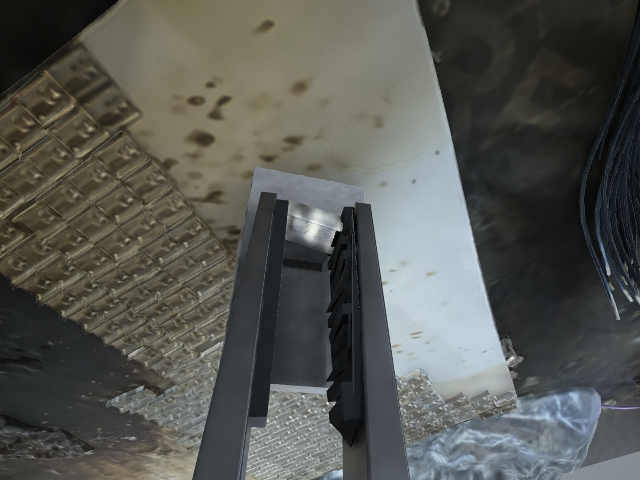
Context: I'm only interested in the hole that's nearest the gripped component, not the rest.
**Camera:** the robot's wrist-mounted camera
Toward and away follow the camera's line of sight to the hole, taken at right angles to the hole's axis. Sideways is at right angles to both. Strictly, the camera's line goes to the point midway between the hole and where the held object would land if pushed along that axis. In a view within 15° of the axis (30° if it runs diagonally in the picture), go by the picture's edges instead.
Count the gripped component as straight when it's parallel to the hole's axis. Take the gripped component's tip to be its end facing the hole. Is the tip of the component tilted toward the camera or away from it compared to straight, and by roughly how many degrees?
Toward the camera, 3°
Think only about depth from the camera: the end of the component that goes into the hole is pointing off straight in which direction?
Toward the camera
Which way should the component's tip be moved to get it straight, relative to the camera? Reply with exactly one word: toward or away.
away
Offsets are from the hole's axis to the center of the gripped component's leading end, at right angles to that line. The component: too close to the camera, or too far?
Too far
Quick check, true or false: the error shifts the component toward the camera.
False
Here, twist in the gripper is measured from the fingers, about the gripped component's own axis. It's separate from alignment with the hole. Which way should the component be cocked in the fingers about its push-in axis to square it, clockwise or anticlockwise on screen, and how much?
anticlockwise, 15°
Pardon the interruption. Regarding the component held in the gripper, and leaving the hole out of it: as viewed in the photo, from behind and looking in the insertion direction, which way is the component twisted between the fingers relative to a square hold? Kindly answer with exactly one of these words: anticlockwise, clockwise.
clockwise
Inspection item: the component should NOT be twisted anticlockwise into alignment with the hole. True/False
False
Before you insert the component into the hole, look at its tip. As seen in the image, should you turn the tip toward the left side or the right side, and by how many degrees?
The left side, 7 degrees
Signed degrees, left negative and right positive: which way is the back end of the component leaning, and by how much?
-7°
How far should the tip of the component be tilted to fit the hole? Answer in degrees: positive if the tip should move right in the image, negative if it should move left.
-7°
